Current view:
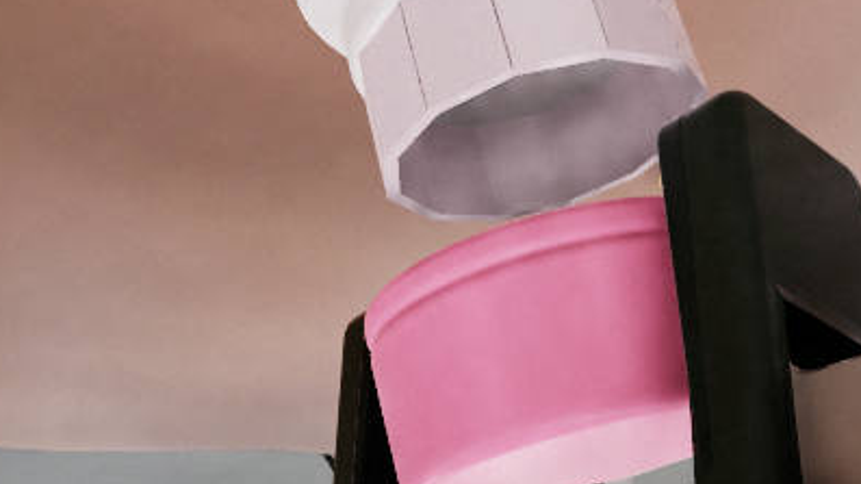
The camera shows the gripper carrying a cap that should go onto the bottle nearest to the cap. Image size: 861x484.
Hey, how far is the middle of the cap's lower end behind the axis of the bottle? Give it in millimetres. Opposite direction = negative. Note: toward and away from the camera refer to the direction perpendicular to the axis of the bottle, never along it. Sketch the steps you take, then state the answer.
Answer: Leading end at [549, 278], bottle at [544, 146]
Gap along the axis ≈ 11.2 mm
Pushed straight on, it lands at [522, 182]
Its miss has a component of 28.4 px away from the viewer
Scale that way ≈ 4.03 px/mm
Offset = 28.4 / 4.03 = 7.0 mm
Final answer: 7.0
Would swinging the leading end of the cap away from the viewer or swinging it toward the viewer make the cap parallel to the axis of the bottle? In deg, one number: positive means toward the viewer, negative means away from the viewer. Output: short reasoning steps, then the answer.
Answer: Leading end at [549, 278]
10 mm back along its center line: [575, 370]
If it were straight, that would be at [576, 369]
The difference has a component of 0.3 px away from the viewer
At about 2.42 px/mm, that's 0.3 / 2.42 = 0.1 mm
Its rear end leans asin(0.1 / 10) = 1° that way, so its leading end points toward the viewer
Final answer: -1
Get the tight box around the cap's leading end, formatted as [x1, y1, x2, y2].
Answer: [362, 189, 737, 345]
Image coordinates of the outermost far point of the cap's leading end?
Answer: [566, 326]
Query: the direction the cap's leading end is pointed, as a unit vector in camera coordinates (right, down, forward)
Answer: [-0.22, -0.90, 0.38]
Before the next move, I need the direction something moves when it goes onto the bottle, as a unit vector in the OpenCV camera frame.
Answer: [-0.23, -0.89, 0.39]
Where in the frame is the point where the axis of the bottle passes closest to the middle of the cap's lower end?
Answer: [574, 246]
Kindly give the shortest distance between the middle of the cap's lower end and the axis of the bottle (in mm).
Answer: 7.8 mm
